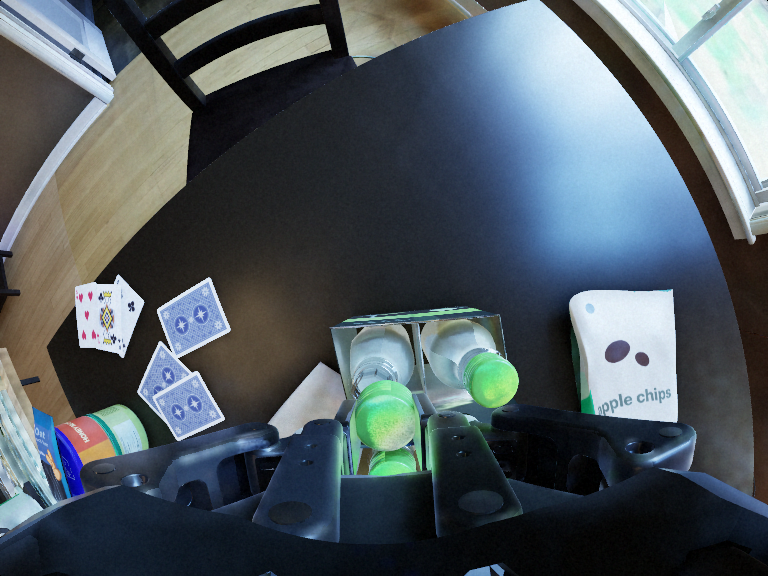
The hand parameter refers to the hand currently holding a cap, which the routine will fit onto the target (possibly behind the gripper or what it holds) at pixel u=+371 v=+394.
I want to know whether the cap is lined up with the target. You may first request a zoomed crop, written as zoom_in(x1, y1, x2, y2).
zoom_in(330, 350, 460, 480)
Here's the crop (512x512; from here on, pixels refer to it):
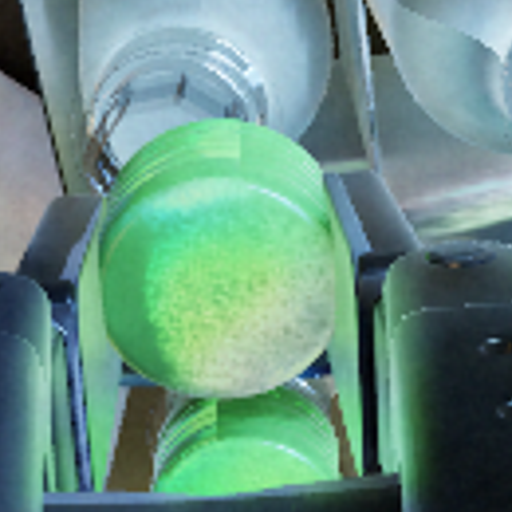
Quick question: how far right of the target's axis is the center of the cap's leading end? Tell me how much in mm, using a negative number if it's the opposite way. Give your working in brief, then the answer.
Leading end at (220, 226), target at (164, 174)
Gap along the axis ≈ 15.9 mm
Pushed straight on, it lands at (224, 183)
Its miss has a component of 60.8 px right
Scale that way ≈ 8.22 px/mm
Offset = 60.8 / 8.22 = 7.4 mm
So: 7.4
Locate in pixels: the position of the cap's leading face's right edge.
(336, 242)
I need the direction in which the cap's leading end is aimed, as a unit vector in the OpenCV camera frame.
[0.02, -0.04, 1.00]
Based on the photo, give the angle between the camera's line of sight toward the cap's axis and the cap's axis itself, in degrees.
23°
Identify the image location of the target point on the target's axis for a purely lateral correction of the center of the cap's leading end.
(154, 217)
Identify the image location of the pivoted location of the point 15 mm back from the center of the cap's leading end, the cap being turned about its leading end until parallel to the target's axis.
(216, 276)
